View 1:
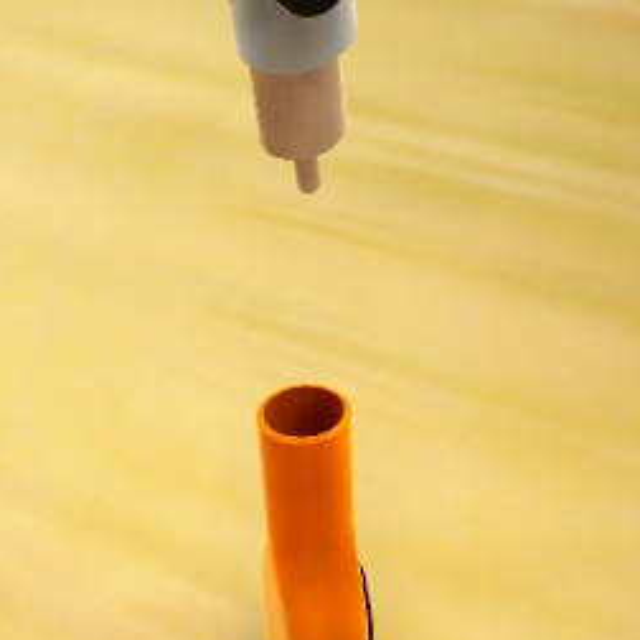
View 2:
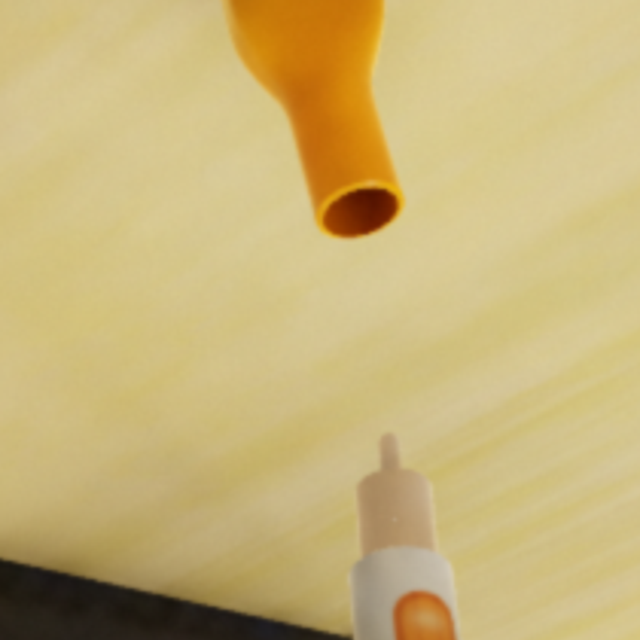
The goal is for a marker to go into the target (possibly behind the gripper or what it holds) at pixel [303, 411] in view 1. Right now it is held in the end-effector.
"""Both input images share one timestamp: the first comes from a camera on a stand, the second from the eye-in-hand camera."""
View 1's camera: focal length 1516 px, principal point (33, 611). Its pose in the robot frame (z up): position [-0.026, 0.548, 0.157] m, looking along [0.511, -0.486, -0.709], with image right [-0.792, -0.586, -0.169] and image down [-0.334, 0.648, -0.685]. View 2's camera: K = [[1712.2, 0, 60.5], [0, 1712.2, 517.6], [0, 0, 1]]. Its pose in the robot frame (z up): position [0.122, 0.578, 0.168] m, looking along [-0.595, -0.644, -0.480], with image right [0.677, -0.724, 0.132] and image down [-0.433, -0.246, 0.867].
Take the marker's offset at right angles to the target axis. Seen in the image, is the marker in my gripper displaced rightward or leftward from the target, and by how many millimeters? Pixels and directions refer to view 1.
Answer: Rightward, 2 mm
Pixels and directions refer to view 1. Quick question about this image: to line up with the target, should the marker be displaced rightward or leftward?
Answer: It should be displaced leftward.
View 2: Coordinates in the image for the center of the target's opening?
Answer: (360, 212)
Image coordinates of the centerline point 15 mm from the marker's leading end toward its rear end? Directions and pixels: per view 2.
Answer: (398, 550)
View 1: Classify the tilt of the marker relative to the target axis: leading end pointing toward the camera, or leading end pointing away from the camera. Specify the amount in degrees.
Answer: away, 11°
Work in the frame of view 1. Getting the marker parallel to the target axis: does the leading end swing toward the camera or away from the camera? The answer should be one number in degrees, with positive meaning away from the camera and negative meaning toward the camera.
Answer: -11
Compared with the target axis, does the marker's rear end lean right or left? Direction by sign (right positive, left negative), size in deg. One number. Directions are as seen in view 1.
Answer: -4
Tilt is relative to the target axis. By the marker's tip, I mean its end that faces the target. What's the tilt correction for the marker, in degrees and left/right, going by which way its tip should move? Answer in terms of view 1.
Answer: 4° left
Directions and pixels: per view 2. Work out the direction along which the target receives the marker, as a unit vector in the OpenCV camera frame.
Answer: [-0.13, -0.87, 0.48]
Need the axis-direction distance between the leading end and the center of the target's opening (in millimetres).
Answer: 29 mm
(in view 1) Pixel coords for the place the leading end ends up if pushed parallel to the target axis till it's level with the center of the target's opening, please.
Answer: (320, 427)
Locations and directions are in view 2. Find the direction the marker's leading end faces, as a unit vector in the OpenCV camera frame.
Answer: [0.04, -0.82, 0.57]
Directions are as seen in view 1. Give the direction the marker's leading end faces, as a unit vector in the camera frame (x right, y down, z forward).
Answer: [0.25, 0.53, 0.81]
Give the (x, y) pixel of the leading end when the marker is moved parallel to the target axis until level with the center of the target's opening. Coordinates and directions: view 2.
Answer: (331, 221)
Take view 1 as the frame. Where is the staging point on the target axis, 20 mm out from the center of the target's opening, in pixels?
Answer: (295, 256)
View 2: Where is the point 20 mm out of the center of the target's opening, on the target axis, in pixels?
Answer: (400, 356)
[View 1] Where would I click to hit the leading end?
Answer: (310, 191)
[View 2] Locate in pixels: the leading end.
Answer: (387, 434)
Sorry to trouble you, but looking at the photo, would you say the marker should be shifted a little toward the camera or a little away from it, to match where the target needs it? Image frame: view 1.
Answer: away
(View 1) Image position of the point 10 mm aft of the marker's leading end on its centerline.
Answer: (298, 107)
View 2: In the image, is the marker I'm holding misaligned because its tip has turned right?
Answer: Yes
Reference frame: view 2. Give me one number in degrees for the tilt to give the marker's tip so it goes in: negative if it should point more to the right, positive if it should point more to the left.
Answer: +7°
